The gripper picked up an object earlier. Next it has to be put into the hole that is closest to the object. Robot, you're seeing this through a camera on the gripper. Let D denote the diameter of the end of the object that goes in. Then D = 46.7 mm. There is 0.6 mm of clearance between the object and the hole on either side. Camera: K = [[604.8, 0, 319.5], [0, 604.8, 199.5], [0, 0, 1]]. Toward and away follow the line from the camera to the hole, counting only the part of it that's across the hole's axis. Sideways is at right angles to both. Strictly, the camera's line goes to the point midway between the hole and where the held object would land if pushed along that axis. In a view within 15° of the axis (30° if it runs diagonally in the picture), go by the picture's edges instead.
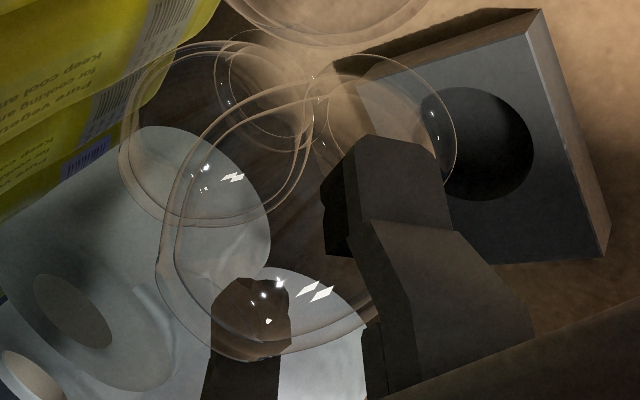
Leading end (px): (382, 127)
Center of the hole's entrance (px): (466, 147)
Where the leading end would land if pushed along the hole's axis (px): (442, 56)
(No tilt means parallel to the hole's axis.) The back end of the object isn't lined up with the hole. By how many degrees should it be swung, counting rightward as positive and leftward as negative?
+2.5°
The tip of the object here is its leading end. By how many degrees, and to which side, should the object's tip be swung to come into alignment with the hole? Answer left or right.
2.5 degrees, left
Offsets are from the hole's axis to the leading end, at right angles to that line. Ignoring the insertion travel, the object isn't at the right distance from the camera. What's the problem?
It's too close to the camera.
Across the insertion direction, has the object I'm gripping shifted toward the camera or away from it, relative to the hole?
It has shifted toward the camera.
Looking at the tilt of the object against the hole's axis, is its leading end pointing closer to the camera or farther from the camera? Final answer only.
Closer
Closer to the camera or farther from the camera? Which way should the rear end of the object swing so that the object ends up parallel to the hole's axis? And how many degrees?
4.4° closer
